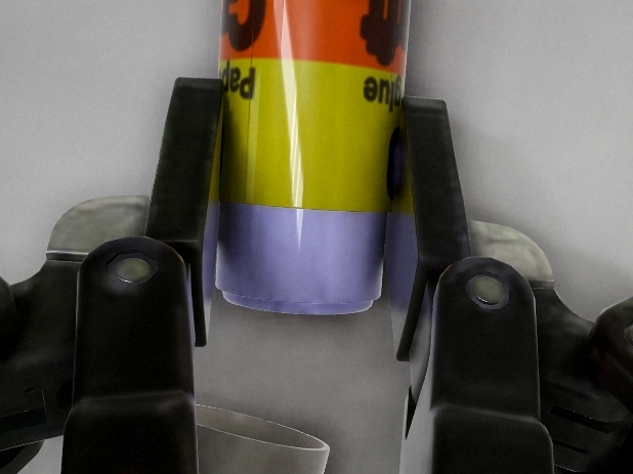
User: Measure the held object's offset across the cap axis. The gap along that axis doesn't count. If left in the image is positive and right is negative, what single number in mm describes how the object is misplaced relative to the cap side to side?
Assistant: -3.4 mm
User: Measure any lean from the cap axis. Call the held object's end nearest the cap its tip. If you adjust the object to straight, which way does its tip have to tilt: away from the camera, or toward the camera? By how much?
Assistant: Toward the camera, 10 degrees
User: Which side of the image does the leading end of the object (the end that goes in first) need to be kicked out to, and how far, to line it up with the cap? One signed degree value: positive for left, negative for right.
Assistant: 12°
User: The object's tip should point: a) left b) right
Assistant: a
